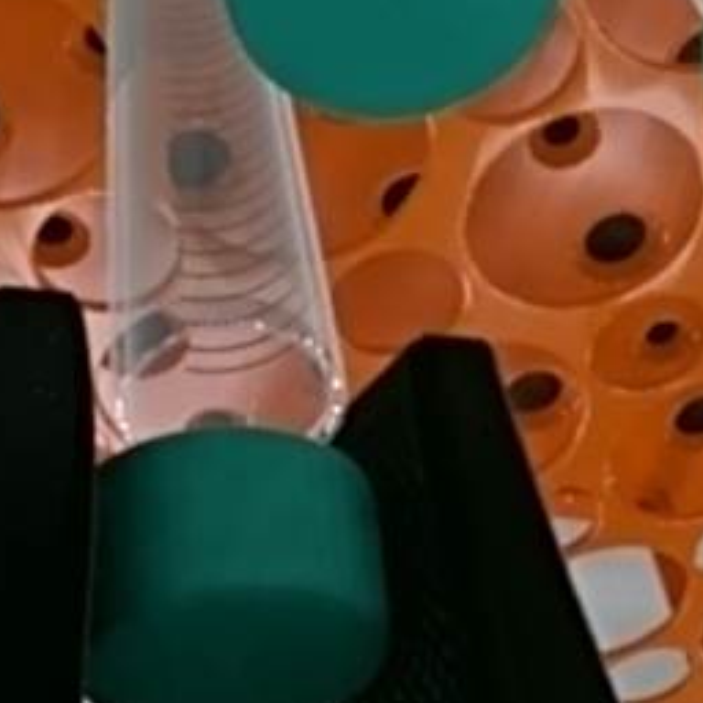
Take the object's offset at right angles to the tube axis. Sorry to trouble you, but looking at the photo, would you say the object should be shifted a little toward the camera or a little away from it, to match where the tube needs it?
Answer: toward

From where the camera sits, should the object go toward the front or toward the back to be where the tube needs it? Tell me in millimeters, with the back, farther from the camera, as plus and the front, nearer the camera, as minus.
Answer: -2 mm

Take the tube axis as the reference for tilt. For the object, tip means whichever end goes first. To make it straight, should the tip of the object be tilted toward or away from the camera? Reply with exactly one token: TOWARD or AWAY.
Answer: AWAY

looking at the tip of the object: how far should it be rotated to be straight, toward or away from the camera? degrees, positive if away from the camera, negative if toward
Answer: +6°

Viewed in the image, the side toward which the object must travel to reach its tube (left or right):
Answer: Right

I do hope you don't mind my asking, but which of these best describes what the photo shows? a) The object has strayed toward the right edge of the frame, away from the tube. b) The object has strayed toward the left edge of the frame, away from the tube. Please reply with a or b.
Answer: b

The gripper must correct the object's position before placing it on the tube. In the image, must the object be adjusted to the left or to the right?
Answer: To the right

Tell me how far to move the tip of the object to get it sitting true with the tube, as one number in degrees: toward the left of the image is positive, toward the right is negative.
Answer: -2°

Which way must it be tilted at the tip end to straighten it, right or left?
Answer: right
